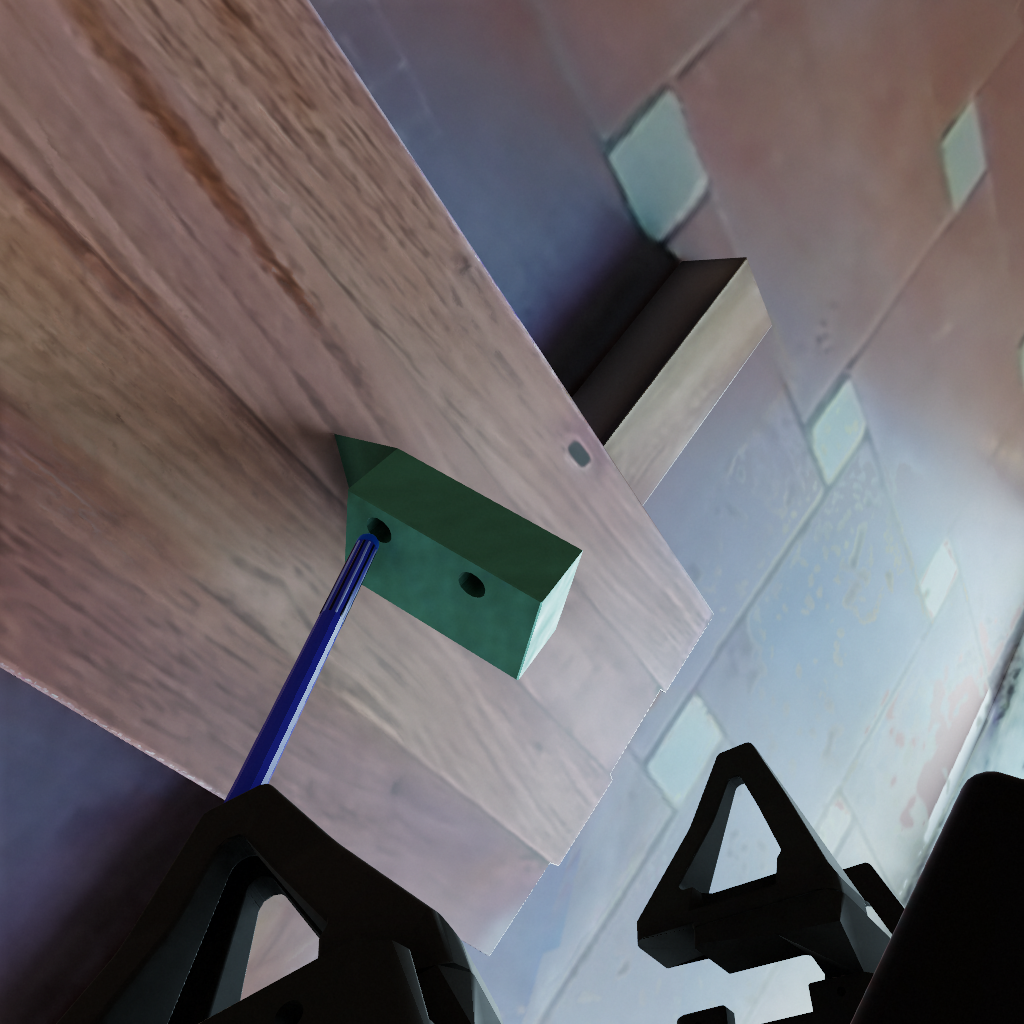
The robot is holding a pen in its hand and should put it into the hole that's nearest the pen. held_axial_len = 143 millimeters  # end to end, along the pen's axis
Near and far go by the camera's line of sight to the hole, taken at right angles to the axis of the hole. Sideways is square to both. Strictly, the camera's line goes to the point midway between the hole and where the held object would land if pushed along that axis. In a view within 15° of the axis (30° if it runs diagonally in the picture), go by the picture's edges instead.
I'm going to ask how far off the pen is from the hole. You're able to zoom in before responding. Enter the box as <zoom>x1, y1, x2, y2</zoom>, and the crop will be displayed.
<zoom>280, 480, 410, 610</zoom>
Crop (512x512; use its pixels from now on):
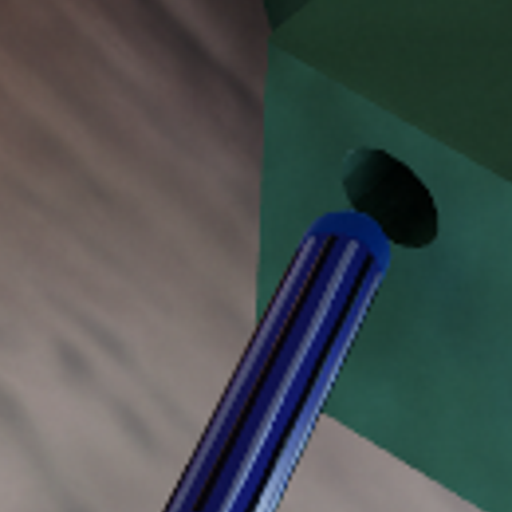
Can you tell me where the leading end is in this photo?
[353, 236]
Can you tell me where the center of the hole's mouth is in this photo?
[389, 198]
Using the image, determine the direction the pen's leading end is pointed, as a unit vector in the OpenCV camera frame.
[0.13, -0.54, 0.83]
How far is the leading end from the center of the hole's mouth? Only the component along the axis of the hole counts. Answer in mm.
3.4 mm
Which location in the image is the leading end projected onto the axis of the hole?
[362, 222]
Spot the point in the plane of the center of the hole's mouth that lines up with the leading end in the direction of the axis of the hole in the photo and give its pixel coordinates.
[380, 212]
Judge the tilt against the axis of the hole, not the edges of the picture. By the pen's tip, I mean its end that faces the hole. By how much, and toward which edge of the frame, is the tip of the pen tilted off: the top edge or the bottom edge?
13.5° toward the top edge
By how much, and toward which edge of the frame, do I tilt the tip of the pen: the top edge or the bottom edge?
13.5° toward the bottom edge
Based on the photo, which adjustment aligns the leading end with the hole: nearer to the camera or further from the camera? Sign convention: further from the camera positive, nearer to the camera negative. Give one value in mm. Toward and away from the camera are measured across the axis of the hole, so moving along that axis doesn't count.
-2.2
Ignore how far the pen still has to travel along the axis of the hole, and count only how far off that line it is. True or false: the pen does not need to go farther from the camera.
True
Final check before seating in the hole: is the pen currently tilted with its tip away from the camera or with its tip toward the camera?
It is tilted with its tip 19.5° away from the camera.
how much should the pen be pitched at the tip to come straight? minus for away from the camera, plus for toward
+19.5°
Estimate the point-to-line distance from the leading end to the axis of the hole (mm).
2.2
